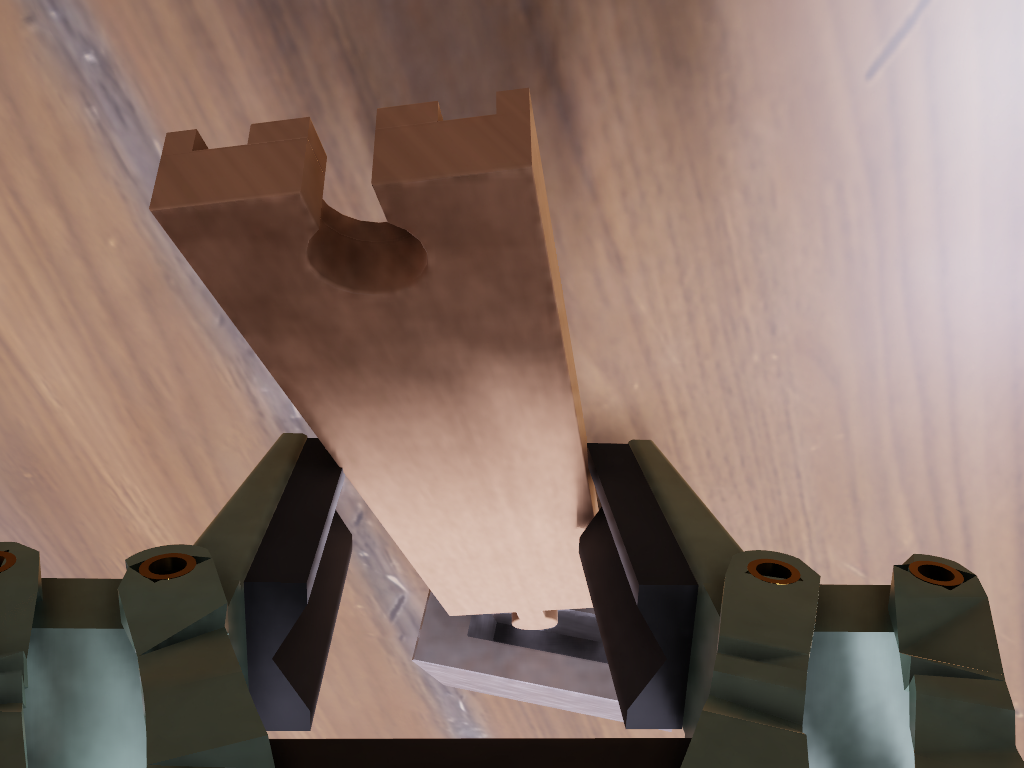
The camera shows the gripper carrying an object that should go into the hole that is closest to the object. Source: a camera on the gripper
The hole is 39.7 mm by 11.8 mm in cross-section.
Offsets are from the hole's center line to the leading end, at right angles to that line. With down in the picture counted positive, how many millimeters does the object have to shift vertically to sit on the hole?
3.3 mm
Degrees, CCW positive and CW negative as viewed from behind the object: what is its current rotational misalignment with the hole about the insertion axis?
13°
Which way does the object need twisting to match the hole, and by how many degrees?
Clockwise, 13°
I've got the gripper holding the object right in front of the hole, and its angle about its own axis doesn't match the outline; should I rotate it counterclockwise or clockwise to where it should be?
Rotate it 13° clockwise.
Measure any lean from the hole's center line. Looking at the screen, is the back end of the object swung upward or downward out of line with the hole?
upward
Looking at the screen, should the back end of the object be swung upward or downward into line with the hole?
downward
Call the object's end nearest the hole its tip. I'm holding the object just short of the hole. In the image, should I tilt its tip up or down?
Up
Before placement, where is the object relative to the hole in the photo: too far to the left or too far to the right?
It's too far to the left.
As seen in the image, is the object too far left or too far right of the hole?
Too far left
